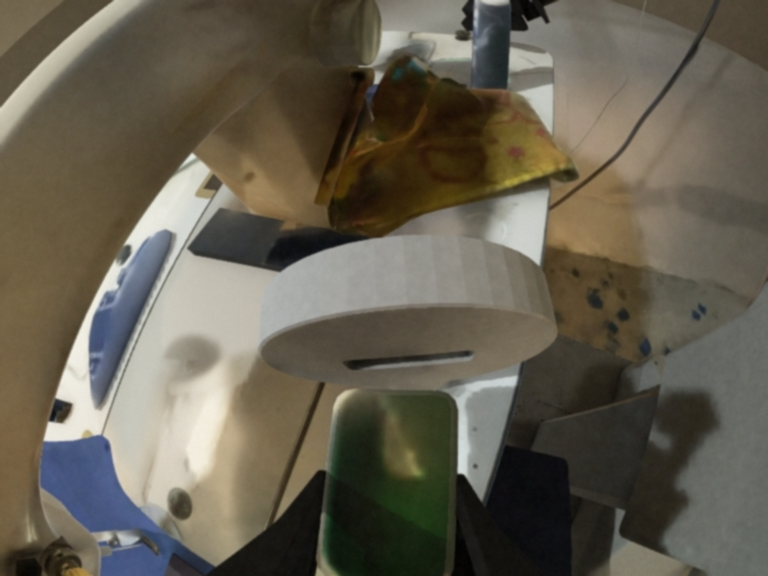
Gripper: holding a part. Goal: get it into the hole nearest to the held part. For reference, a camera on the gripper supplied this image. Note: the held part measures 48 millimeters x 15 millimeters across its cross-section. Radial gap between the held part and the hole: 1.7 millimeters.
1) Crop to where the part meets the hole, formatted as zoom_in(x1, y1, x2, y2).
zoom_in(220, 236, 560, 576)
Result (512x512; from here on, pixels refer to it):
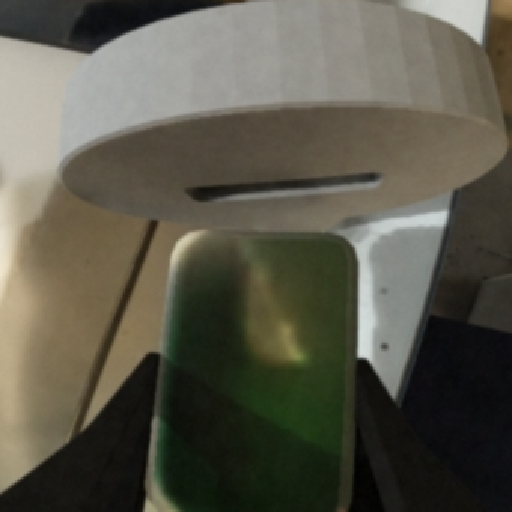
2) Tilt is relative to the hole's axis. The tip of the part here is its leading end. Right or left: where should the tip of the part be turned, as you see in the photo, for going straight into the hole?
left
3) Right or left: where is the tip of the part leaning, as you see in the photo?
right
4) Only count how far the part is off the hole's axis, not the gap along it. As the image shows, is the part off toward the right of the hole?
No
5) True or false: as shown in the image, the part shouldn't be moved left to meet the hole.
True
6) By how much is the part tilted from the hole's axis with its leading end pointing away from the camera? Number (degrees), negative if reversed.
9
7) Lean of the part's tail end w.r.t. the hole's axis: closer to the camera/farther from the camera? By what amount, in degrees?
Closer, 9°
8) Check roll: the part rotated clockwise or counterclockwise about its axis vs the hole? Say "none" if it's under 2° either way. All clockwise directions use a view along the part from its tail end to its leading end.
none
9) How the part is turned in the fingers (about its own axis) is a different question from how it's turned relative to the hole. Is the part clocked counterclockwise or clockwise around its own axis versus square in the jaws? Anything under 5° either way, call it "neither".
Counterclockwise
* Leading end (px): (266, 236)
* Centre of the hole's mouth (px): (284, 189)
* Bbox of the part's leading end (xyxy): [185, 226, 345, 245]
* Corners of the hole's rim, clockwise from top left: (180, 187), (386, 171), (378, 187), (196, 202)
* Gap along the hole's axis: 1.17 cm
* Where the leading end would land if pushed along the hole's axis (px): (264, 194)
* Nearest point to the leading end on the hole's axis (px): (287, 233)
